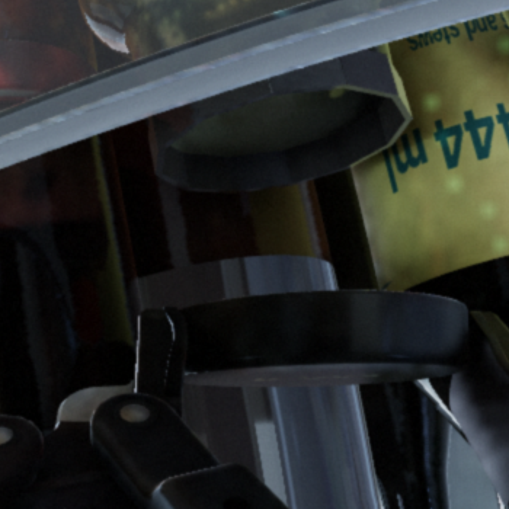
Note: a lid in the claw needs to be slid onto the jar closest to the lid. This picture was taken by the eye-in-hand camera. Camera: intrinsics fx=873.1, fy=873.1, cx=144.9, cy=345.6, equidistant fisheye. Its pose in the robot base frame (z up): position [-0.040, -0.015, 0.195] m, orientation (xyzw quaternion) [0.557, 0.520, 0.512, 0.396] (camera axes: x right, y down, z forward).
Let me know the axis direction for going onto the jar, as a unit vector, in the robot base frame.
[0.00, 0.00, -1.00]
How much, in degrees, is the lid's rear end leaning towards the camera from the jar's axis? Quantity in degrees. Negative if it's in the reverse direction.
-1
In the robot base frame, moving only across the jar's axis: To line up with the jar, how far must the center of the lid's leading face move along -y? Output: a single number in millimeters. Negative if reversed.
1.2
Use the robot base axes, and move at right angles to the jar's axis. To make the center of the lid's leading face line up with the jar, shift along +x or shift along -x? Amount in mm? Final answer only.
5.3 mm -x
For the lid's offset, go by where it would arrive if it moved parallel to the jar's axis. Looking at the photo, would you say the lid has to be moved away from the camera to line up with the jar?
No
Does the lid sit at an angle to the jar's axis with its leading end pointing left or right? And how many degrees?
9 degrees right
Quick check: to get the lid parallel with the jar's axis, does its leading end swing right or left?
Left
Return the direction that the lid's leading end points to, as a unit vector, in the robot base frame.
[-0.06, 0.14, -0.99]
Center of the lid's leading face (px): [317, 315]
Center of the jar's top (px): [283, 146]
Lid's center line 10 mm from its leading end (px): [318, 366]
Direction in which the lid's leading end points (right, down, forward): [-0.01, -0.99, 0.11]
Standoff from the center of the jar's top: 33.5 mm
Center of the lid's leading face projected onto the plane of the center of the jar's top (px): [283, 156]
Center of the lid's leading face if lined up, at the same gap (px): [318, 310]
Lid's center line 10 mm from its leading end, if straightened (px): [326, 366]
